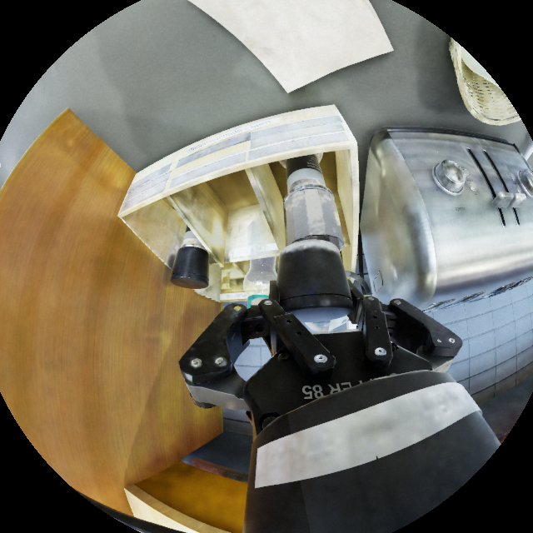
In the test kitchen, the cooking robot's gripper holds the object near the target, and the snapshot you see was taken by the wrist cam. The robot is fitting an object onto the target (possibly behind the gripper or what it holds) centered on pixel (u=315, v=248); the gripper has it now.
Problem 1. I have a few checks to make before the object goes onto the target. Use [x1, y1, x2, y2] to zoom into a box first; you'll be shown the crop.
[220, 180, 380, 340]
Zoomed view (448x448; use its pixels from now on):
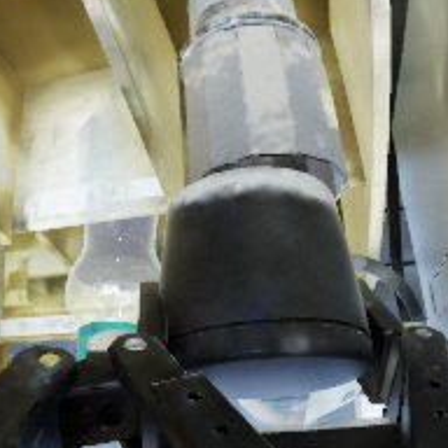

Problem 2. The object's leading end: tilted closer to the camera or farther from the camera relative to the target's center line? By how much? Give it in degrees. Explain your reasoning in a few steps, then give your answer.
If it were straight, the object would be seen about 66° from end-on
It's seen about 62° from end-on
Its tail end leans 66 - 62 = 4° closer to the camera, so its leading end points farther from the camera
Answer: 4° farther

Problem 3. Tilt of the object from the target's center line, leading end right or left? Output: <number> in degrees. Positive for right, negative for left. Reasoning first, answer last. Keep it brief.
Leading end at (250, 210)
50 mm back along its center line: (261, 377)
If it were straight, that would be at (263, 378)
The difference has a component of 1.2 px left
At about 3.69 px/mm, that's 1.2 / 3.69 = 0.3 mm
Its tail end leans asin(0.3 / 50) = 0° that way
Answer: 0
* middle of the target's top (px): (269, 192)
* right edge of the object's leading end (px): (333, 202)
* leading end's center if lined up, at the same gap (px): (271, 212)
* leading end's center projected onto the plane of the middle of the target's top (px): (248, 189)
